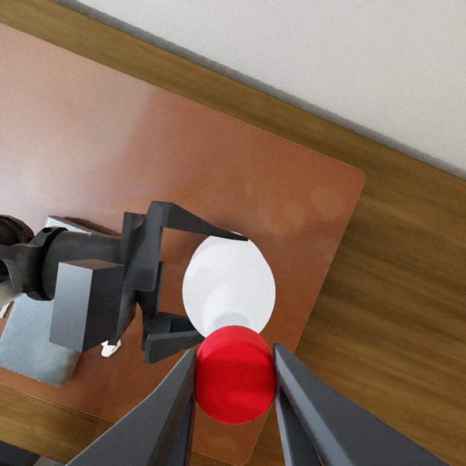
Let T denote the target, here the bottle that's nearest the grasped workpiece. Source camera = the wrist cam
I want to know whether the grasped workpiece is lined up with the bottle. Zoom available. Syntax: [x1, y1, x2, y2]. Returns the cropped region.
[140, 290, 300, 450]
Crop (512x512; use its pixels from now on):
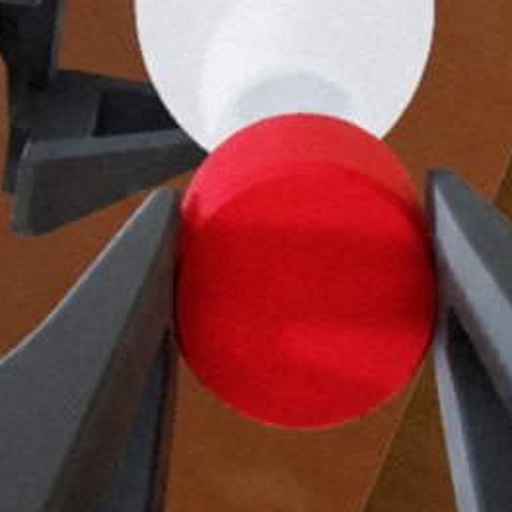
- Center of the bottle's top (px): (295, 143)
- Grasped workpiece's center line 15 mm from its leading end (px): (306, 299)
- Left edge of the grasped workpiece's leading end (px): (179, 241)
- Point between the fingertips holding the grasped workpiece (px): (302, 223)
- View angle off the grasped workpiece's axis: 27 degrees
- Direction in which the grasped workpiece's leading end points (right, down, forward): [-0.03, -0.03, 1.00]
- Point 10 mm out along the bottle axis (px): (297, 172)
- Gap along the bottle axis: 20.3 mm
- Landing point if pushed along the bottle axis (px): (296, 164)
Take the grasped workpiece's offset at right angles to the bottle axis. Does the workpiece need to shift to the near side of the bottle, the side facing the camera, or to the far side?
near
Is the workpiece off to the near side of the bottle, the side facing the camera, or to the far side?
far
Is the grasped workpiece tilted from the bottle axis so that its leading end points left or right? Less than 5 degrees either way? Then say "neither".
neither
